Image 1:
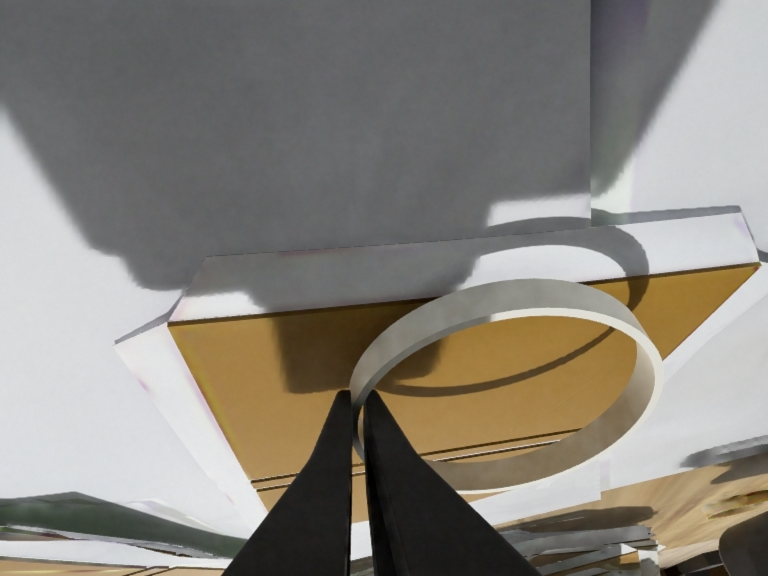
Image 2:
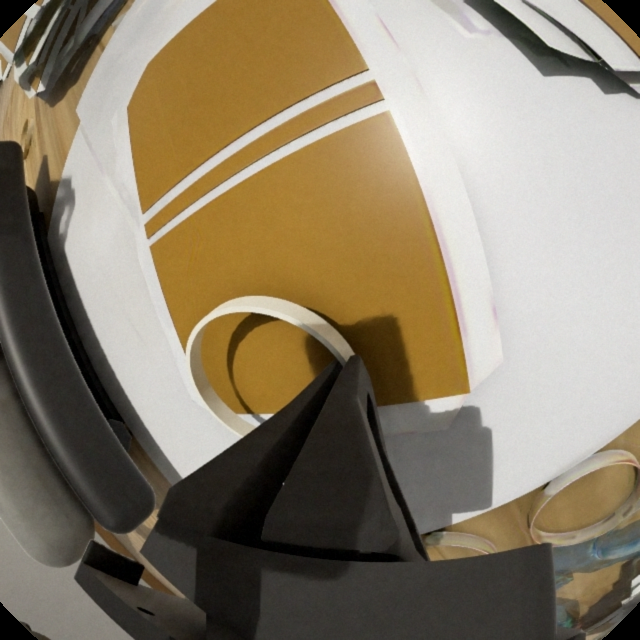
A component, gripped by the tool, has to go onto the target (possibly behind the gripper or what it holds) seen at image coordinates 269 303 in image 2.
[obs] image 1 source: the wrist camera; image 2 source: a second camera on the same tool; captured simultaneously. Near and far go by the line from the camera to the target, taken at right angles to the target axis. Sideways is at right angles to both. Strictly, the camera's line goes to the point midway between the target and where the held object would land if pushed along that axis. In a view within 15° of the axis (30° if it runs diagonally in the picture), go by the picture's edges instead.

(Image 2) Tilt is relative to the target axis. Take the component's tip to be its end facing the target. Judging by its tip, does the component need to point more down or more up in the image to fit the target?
down
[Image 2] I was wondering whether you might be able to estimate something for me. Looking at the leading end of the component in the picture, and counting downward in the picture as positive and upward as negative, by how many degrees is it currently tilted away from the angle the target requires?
-13°
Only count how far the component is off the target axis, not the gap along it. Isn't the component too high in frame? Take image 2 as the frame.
No
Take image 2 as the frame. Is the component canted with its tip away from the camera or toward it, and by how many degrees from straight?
Tip away from the camera, 2°
